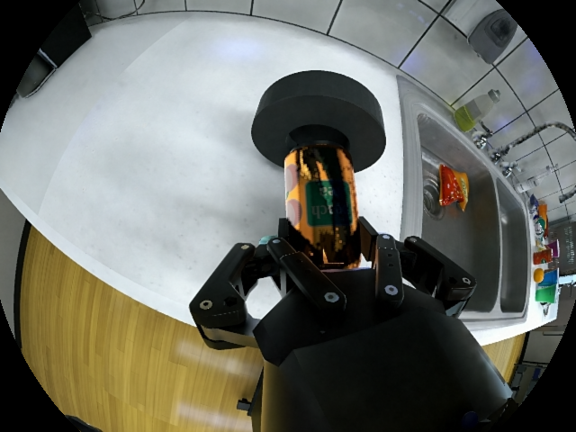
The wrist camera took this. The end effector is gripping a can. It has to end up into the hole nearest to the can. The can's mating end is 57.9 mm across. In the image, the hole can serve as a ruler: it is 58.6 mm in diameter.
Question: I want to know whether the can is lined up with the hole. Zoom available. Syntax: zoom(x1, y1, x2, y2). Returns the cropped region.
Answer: zoom(200, 80, 440, 320)
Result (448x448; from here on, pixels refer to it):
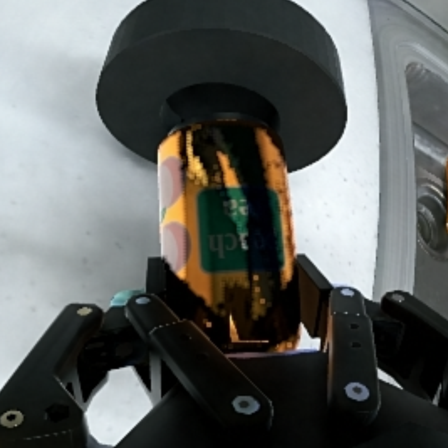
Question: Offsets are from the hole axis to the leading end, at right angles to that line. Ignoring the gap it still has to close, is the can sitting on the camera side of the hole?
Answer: Yes
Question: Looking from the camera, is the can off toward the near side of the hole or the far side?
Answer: Near side
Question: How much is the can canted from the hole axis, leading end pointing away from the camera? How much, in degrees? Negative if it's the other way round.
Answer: -8
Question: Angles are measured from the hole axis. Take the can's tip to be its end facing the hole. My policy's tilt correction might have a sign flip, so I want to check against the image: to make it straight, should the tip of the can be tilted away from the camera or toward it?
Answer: The tip should be tilted away from the camera.
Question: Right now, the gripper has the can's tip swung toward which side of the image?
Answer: Left
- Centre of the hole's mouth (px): x=220, y=122
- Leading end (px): x=219, y=136
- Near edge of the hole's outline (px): x=223, y=82
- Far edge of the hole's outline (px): x=217, y=153
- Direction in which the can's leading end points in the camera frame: [-0.04, -0.99, 0.16]
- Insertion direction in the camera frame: [0.14, -0.95, 0.27]
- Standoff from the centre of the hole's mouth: 10.4 mm
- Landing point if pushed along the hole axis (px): x=220, y=119
